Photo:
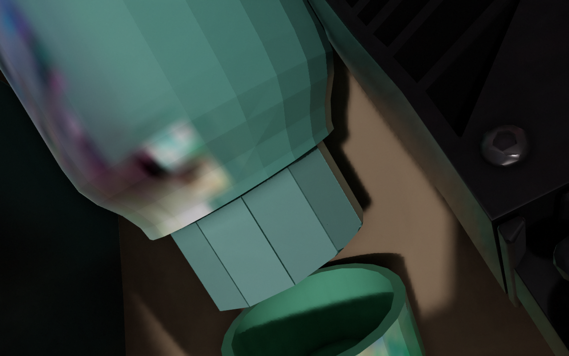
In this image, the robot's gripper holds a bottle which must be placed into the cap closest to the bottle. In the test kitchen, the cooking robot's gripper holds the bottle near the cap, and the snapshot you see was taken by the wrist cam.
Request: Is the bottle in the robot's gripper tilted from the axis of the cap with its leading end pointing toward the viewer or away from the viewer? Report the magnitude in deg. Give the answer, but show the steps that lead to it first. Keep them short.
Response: If it were straight, the bottle would be seen about 70° from end-on
It's seen about 74° from end-on
Its rear end leans 74 - 70 = 4° away from the viewer, so its leading end points toward the viewer
=> toward, 4°
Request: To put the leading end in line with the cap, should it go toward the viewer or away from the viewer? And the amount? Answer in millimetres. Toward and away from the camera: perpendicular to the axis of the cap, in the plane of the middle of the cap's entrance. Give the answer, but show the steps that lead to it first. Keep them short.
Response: Leading end at (288, 255), cap at (310, 312)
Gap along the axis ≈ 14.6 mm
Pushed straight in, it lands at (313, 318)
Its miss has a component of 6.5 px toward the viewer
Scale that way ≈ 2.37 px/mm
Offset = 6.5 / 2.37 = 2.7 mm
=> away, 2.7 mm
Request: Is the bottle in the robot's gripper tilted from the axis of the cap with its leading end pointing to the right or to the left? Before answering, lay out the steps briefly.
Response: Leading end at (288, 255)
50 mm back along its center line: (150, 29)
If it were straight, that would be at (187, 5)
The difference has a component of 44.6 px to the left
At about 5.56 px/mm, that's 44.6 / 5.56 = 8.0 mm
Its rear end leans asin(8.0 / 50) = 9° that way, so its leading end points to the right
=> right
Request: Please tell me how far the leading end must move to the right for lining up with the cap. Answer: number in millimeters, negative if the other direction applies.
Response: -0.2
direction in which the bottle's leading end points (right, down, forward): [0.51, 0.85, 0.12]
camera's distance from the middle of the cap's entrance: 10.0 cm
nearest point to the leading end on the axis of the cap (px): (285, 250)
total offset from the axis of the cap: 2.8 mm
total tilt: 10°
